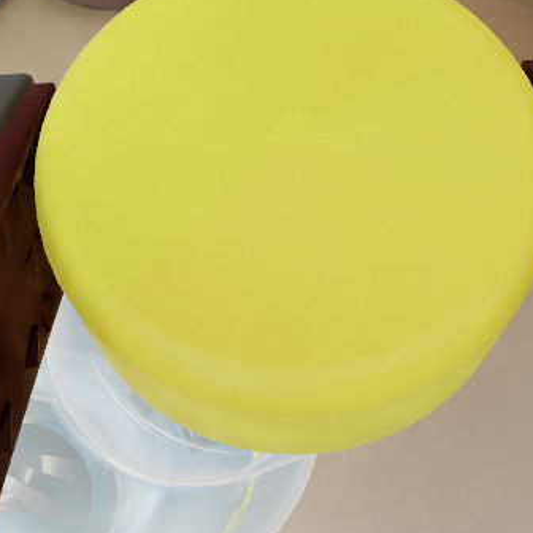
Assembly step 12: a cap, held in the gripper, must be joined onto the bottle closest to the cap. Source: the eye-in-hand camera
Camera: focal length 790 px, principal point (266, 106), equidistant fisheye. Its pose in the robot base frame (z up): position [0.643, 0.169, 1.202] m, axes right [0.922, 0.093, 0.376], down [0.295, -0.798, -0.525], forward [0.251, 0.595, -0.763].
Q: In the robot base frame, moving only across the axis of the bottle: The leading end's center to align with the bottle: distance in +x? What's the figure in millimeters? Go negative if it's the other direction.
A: 0
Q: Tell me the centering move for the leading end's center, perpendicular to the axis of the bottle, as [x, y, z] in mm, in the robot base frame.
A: [0.4, -0.6, 0.0]
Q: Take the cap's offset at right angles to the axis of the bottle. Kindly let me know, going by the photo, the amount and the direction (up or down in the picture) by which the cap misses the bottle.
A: Up, 1 mm
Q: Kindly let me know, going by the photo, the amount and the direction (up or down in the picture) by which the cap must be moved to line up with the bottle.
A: Down, 1 mm
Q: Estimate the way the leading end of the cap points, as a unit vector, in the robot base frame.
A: [0.40, 0.05, -0.92]
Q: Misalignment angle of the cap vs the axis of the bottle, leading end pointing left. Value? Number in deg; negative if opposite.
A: -24
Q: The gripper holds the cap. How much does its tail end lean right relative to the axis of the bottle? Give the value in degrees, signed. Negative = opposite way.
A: -24
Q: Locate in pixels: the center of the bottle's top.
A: (232, 302)
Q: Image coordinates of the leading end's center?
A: (295, 233)
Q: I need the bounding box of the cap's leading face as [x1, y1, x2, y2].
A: [75, 55, 513, 456]
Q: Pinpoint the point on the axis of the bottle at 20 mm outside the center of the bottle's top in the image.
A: (310, 229)
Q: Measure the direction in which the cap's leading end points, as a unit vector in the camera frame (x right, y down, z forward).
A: [0.03, 0.56, 0.83]
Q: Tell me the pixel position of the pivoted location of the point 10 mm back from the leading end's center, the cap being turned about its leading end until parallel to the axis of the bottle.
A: (345, 183)
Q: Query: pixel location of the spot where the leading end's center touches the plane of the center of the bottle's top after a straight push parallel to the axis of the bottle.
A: (229, 296)
